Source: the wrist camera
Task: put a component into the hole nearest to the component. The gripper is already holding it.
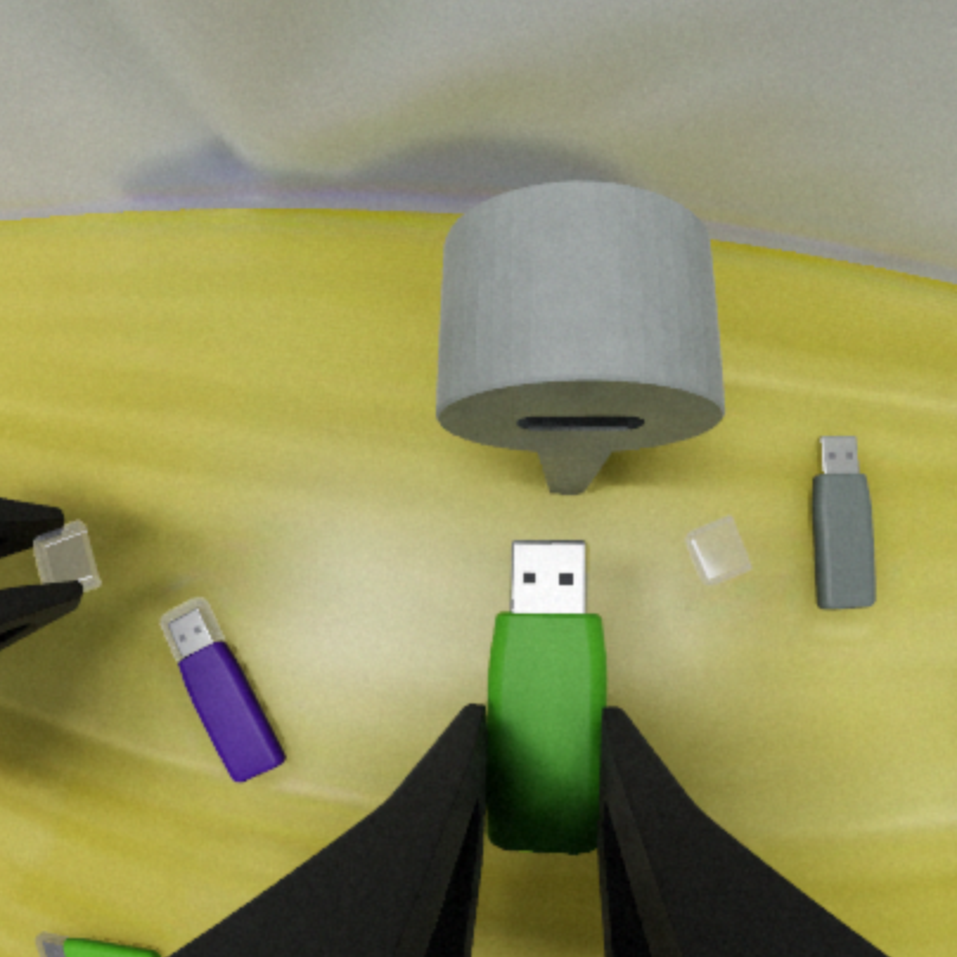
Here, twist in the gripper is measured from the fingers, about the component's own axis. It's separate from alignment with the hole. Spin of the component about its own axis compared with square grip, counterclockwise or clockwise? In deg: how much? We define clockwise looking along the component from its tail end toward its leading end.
counterclockwise, 9°

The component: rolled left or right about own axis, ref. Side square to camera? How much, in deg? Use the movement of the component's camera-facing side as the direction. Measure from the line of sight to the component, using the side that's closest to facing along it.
left, 8°

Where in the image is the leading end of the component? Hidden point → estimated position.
(550, 541)

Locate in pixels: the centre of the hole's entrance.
(580, 423)

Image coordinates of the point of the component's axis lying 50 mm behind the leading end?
(543, 844)

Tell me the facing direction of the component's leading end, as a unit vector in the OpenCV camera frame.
[0.02, -0.98, 0.21]

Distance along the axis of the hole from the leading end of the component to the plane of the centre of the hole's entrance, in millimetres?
19.3 mm

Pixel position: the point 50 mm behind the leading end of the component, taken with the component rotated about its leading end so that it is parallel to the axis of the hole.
(551, 844)

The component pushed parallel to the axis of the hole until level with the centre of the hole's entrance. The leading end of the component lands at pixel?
(550, 423)

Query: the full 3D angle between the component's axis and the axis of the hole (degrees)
1°
